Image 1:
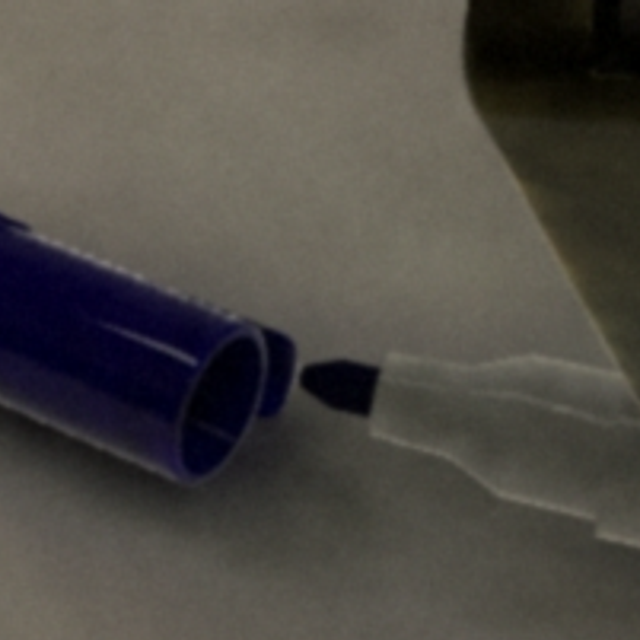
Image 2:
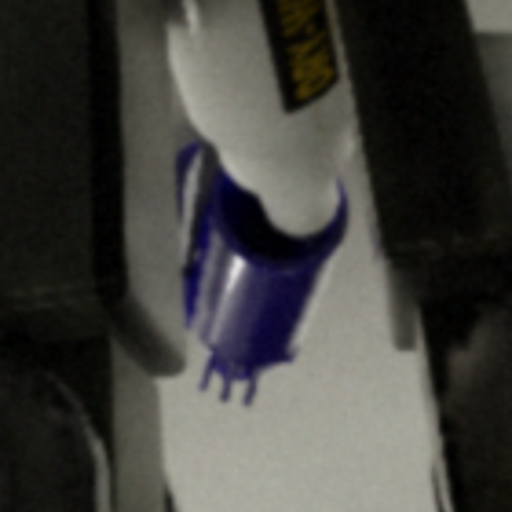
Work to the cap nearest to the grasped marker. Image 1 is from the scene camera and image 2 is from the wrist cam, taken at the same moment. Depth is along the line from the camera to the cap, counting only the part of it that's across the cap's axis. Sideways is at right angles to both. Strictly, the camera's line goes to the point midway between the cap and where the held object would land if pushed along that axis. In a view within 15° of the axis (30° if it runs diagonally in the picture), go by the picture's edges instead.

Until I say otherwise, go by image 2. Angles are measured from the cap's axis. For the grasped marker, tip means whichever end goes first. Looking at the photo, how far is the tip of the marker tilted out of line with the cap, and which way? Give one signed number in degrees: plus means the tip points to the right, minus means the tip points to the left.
15°

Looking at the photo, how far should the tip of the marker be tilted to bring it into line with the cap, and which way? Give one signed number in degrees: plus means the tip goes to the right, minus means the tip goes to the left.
-15°

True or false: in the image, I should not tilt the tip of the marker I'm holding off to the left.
False

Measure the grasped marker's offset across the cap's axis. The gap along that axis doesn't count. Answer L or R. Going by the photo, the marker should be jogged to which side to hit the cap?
L

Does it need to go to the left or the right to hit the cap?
left

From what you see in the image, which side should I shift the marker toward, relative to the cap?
The left

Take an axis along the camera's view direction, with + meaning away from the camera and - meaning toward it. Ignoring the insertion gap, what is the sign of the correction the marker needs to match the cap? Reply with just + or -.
+

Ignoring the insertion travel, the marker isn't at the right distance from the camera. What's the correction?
Move it farther from the camera.
